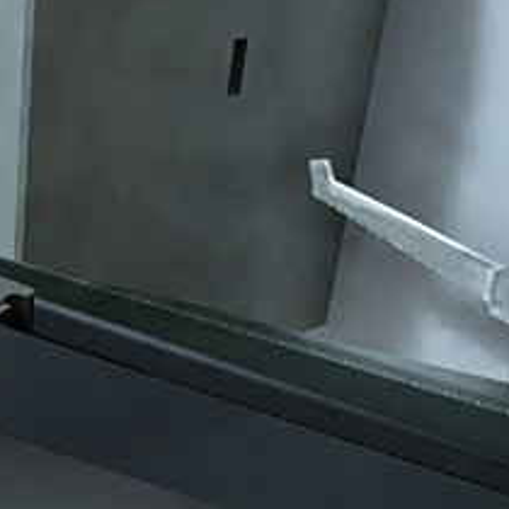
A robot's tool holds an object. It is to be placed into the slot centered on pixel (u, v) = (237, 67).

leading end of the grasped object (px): (310, 173)
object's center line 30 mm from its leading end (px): (469, 255)
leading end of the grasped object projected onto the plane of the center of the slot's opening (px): (299, 166)
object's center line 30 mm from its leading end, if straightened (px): (465, 261)
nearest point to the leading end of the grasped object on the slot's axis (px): (250, 74)

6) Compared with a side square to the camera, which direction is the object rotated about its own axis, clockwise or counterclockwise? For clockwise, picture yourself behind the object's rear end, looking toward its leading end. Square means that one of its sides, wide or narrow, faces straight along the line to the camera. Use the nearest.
counterclockwise

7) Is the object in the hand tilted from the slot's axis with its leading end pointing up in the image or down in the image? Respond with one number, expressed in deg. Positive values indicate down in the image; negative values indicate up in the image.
+2

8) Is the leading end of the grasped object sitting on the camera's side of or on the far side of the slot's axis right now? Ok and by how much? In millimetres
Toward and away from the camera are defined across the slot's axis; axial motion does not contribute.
far side, 22.4 mm

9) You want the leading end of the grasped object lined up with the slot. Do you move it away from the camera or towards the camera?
towards

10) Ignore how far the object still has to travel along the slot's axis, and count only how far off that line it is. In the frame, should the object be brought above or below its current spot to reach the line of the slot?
Above

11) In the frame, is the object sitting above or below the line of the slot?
Below
